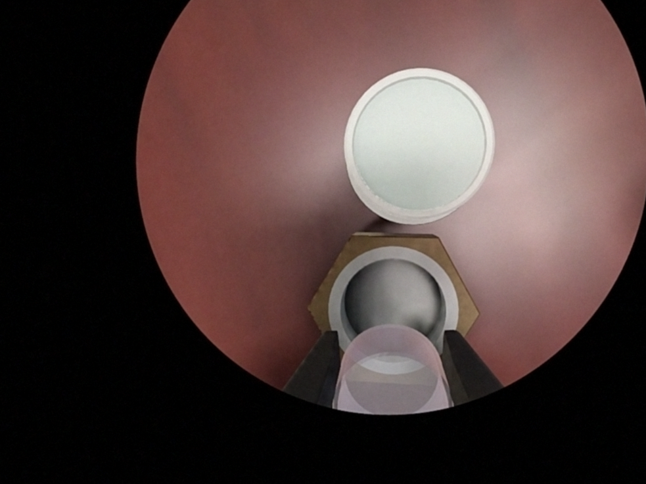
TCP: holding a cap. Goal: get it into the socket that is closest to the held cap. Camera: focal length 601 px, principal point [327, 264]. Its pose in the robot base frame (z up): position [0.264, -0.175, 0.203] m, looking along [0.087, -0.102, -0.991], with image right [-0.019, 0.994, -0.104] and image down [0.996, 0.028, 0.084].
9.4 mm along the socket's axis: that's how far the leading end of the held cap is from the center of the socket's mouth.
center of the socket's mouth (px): [392, 310]
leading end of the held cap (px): [391, 373]
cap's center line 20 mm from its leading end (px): [392, 402]
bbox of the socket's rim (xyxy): [340, 258, 446, 362]
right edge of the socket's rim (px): [446, 311]
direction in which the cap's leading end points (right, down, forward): [0.09, -0.14, 0.99]
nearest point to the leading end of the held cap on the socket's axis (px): [392, 317]
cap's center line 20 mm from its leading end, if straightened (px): [391, 397]
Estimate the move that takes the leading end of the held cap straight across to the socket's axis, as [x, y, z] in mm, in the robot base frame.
[-14.0, 0.0, 0.0]
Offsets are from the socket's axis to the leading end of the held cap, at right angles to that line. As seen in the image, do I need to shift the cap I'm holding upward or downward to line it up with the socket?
upward
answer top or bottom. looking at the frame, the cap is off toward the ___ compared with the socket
bottom
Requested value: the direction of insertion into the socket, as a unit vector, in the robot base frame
[0.00, 0.00, -1.00]
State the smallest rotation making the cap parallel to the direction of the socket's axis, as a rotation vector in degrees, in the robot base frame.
[1, -3, 0]
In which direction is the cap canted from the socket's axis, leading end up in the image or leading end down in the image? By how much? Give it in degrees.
up, 3 degrees
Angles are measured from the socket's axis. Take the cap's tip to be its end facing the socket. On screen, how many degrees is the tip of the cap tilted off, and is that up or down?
3°, up
